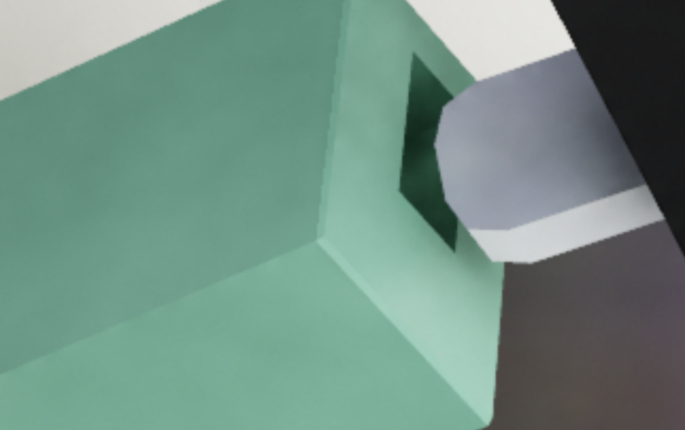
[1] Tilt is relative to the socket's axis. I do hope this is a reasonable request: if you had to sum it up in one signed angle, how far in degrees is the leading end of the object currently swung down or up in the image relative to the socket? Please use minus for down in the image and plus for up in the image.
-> +4.5°
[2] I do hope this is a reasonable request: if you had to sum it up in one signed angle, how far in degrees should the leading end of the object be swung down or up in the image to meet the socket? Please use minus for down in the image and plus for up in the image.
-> -4.5°
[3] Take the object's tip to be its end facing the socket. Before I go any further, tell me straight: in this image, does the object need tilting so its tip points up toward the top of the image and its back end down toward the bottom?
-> No
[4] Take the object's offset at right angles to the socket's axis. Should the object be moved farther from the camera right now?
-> Yes
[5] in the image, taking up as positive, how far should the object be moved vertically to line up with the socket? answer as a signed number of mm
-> +3.9 mm
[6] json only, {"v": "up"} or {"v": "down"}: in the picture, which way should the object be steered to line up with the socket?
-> {"v": "up"}
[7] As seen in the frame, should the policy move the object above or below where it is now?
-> Above
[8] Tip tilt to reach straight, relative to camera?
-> 12.7° away from the camera.
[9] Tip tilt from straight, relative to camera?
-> 12.7° toward the camera.
